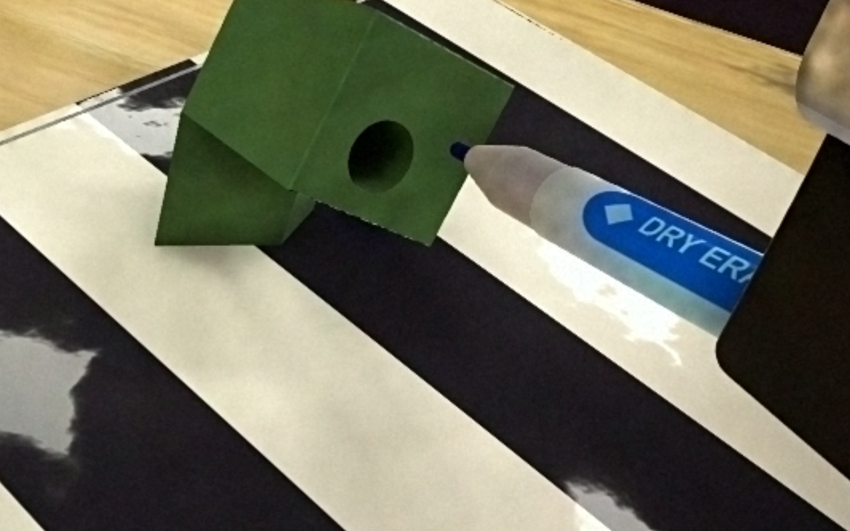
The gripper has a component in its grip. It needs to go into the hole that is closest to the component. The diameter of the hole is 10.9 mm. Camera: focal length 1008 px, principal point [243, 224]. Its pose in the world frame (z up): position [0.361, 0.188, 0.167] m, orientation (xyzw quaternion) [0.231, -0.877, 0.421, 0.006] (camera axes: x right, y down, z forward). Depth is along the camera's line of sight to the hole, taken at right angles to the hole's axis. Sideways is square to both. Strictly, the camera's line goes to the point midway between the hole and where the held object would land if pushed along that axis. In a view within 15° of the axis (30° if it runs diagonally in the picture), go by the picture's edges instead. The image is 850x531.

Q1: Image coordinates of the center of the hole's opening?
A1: [381, 157]

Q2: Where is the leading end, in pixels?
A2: [454, 147]

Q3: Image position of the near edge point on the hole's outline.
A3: [353, 142]

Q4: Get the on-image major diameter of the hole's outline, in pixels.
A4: 77

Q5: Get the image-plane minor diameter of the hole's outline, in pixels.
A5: 60

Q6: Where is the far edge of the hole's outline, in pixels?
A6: [407, 171]

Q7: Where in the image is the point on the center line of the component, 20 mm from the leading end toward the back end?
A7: [549, 197]

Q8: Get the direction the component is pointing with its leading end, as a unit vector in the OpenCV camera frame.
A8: [-0.42, -0.37, 0.83]

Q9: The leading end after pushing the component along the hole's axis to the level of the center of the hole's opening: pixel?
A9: [432, 136]

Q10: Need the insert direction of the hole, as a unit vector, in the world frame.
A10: [0.67, -0.65, -0.36]

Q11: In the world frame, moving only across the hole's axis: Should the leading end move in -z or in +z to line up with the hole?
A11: -z

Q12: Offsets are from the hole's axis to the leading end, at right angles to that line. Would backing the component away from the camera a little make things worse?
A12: Yes

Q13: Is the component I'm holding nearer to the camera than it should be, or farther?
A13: It's farther than it should be.

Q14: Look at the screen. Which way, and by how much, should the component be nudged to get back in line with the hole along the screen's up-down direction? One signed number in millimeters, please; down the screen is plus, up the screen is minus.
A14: +6.0 mm

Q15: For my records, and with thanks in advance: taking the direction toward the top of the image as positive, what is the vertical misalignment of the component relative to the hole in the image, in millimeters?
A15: +6.0 mm

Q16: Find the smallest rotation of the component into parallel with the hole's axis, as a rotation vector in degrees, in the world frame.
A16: [0, 1, -1]

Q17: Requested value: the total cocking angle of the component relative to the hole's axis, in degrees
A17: 1.0
